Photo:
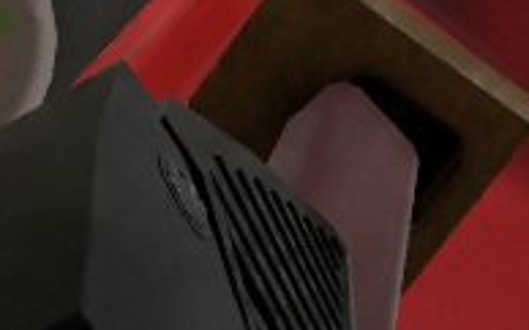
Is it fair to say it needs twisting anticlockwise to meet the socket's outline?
Yes
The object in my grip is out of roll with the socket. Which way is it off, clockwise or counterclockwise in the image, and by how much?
Clockwise, by 11.5°.
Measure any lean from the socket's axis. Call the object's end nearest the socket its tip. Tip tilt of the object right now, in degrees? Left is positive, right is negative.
-2.4°
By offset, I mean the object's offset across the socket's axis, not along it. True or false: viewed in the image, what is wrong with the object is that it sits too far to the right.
False
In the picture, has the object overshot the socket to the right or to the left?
It has overshot to the left.
